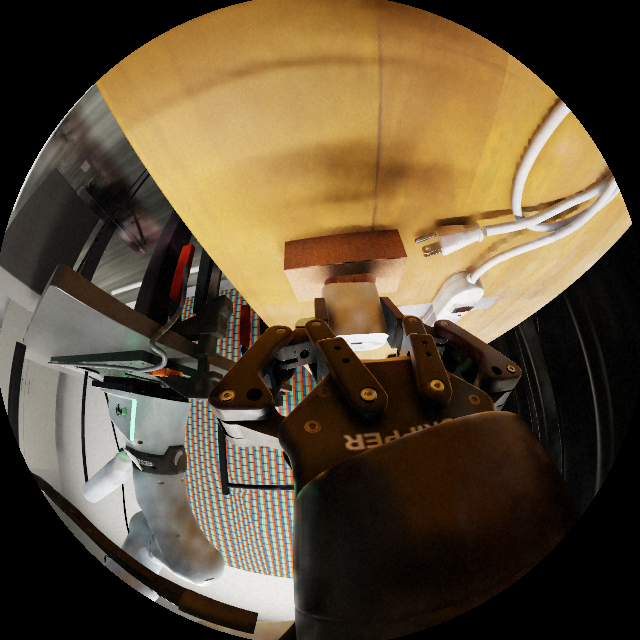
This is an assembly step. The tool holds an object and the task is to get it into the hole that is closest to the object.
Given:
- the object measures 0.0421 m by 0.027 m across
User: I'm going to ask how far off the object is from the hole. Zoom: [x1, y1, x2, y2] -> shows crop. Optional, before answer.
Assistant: [270, 250, 410, 390]
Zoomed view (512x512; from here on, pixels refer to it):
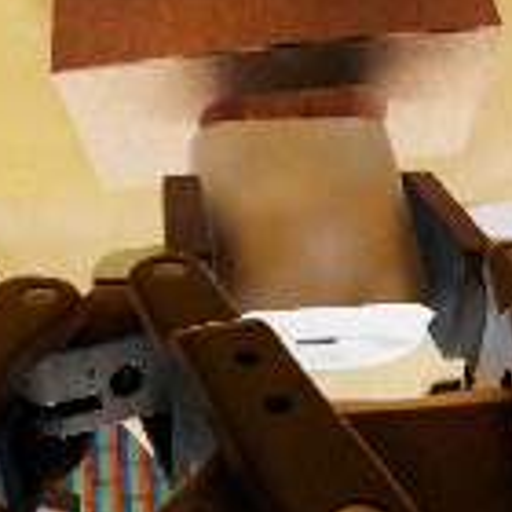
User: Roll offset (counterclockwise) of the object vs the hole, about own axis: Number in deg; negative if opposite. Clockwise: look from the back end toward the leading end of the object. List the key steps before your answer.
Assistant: Across its leading end, its midline runs from x=245, y=102 to x=308, y=101
Matched to the hole, that would run from x=245, y=106 to x=309, y=98
So it's rolled about 9° clockwise
=> -9
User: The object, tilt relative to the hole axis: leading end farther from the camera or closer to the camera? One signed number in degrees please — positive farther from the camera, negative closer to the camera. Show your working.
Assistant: Leading end at x=277, y=101
50 mm back along its center line: x=311, y=304
If it were straight, that would be at x=306, y=317
The difference has a component of 10.0 px closer to the camera
At about 1.67 px/mm, that's 10.0 / 1.67 = 6.0 mm
Its back end leans asin(6.0 / 50) = 7° that way, so its leading end points farther from the camera
=> 7
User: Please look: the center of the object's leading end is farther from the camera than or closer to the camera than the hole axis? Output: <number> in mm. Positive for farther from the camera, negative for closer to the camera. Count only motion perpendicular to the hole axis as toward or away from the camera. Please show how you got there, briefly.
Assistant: Leading end at x=277, y=101, hole at x=293, y=125
Gap along the axis ≈ 0.2 mm
Pushed straight in, it lands at x=277, y=101
Its miss has a component of 26.5 px closer to the camera
Scale that way ≈ 2.37 px/mm
Offset = 26.5 / 2.37 = 11.2 mm
=> -11.2
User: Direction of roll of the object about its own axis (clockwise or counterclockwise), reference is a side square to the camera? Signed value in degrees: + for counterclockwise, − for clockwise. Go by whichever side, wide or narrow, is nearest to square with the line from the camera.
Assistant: -13
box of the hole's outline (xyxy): [198, 85, 387, 162]
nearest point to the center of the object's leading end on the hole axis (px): x=294, y=126
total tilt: 7°
